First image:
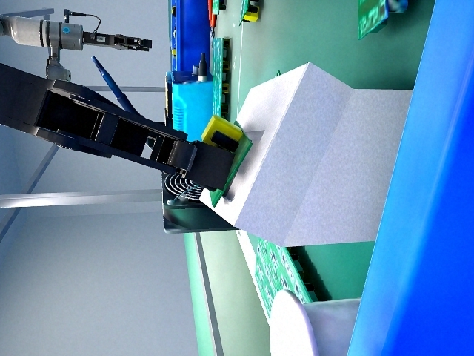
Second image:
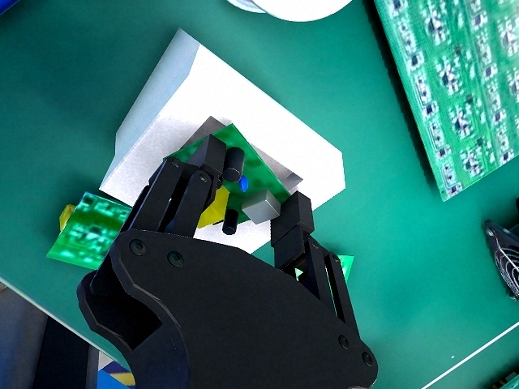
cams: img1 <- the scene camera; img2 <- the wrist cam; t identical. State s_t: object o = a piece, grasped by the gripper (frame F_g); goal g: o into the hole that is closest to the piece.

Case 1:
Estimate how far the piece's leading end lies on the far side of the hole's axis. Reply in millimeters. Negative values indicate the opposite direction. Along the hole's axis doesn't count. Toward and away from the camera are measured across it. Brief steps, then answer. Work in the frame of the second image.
The second image: leading end at [231, 180], hole at [232, 174]
The first image: leading end at [227, 160], hole at [234, 163]
Let g be the gap along the axis, d the offset away from the second image's camera, and s the offset to the right in the second image
s ≈ -0.1 mm
In the second image it looks 2.6 mm out along the axis: 0.68 g + 0.73 d = 2.6
In the first image it looks 4.0 mm out along the axis: 0.97 g + 0.15 d + 0.22 s = 4.0
Solving: g = 4.2 mm, d = -0.4 mm
Final answer: -0.4
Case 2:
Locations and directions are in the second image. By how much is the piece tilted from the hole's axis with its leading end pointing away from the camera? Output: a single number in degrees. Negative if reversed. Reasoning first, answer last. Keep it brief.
If it were straight, the piece would be seen about 44° from end-on
It's seen about 44° from end-on
Its back end leans 44 - 44 = 0°
Final answer: 0
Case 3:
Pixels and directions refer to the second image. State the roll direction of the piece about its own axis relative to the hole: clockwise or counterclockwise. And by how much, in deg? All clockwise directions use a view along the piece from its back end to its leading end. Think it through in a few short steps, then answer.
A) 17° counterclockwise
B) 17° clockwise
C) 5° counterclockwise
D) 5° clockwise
Across its leading end, its midline runs from [199, 194] to [266, 164]
Matched to the hole, that would run from [207, 200] to [258, 156]
So it's rolled about 17° clockwise
Final answer: B
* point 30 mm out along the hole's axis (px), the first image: [183, 138]
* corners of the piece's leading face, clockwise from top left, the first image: [237, 121], [253, 144], [214, 208], [207, 173]
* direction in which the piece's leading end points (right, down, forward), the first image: [0.85, 0.43, 0.30]
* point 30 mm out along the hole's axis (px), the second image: [223, 226]
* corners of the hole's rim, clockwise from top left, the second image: [210, 115], [304, 179], [250, 220], [161, 168]
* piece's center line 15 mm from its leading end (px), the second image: [226, 205]
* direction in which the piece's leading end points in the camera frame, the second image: [0.09, -0.71, 0.70]
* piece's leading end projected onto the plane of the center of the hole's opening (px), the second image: [232, 173]
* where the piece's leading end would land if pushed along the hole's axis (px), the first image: [234, 164]
